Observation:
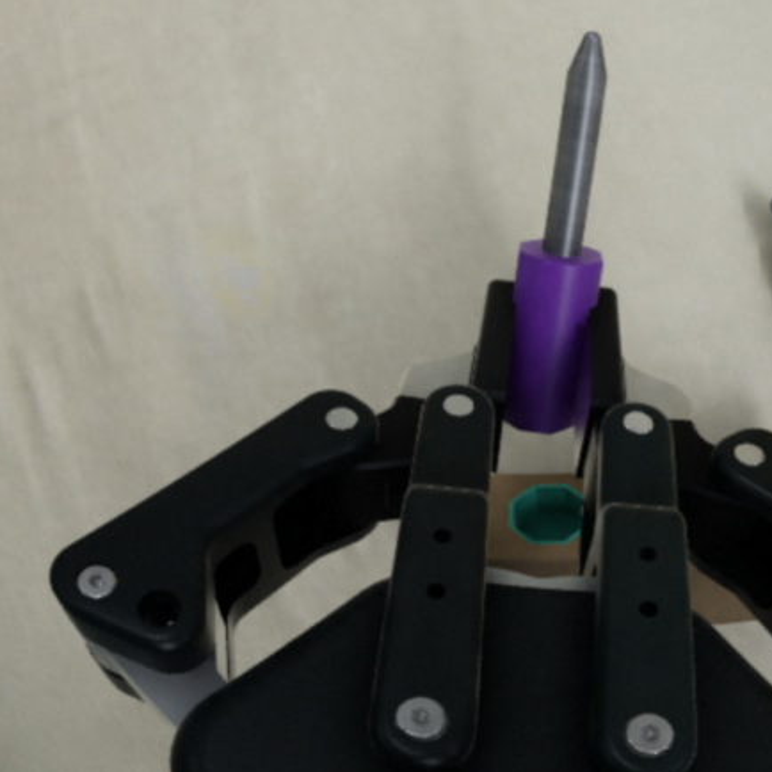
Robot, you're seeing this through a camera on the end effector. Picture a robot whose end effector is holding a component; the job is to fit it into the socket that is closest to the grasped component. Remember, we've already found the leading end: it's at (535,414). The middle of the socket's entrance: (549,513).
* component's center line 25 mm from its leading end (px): (552,309)
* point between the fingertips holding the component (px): (548,316)
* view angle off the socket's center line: 40.6°
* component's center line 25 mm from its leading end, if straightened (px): (530,322)
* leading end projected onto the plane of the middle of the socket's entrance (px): (542,521)

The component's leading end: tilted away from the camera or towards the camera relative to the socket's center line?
towards

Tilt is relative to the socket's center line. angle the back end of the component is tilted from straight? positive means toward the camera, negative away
-13.9°

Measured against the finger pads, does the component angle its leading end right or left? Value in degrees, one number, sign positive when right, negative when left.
-1.4

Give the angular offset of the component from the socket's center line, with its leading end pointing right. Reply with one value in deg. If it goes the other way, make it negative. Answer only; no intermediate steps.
-10.8

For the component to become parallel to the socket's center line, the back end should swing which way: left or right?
left

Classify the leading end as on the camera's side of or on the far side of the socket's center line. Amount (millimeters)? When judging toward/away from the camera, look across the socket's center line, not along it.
2.4 mm to the camera's side

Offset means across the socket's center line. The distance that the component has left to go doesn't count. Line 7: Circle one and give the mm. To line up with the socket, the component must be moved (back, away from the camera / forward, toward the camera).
Back, away from the camera, 2.4 mm

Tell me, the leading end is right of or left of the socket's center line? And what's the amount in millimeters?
2.0 mm left

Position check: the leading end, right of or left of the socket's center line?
left
